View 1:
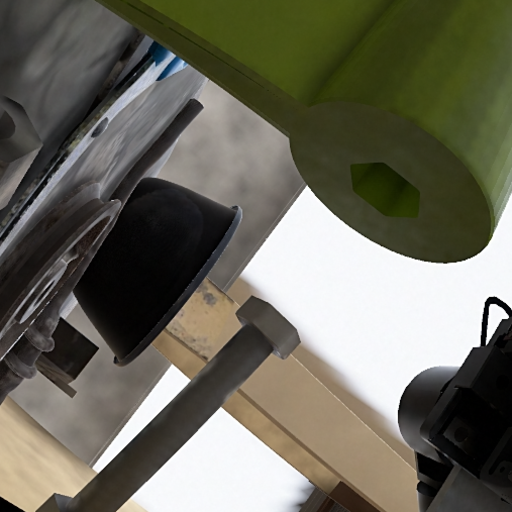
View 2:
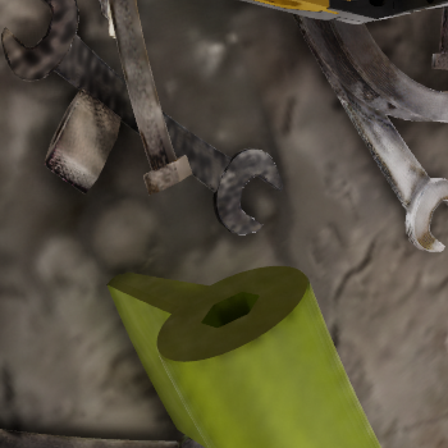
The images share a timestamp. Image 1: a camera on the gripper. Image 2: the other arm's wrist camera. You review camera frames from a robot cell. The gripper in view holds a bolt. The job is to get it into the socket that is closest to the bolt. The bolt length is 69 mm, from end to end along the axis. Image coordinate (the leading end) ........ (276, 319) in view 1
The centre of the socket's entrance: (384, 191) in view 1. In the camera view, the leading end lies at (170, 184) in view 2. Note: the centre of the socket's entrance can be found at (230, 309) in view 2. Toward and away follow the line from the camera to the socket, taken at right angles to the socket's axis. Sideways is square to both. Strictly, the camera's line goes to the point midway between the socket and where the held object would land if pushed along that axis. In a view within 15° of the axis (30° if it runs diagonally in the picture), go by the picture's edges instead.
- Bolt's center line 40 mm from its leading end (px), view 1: (99, 499)
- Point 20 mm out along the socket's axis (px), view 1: (325, 281)
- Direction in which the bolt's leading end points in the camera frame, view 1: [0.68, -0.68, 0.27]
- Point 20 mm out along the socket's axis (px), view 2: (198, 222)
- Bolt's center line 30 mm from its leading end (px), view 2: (129, 39)
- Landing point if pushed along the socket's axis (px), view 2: (216, 313)
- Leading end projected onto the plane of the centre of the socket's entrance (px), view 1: (366, 186)
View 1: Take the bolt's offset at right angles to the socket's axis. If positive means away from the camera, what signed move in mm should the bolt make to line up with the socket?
-2.1 mm
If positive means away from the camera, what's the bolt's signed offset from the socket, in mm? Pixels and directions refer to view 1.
+2.1 mm
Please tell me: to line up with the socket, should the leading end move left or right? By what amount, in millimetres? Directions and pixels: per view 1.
Right, 3.1 mm
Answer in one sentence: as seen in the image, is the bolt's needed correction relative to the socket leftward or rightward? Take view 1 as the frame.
Its needed correction is rightward.
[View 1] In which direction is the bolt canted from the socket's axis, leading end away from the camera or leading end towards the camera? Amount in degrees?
0°
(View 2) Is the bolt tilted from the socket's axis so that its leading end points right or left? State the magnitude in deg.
Right, 4°
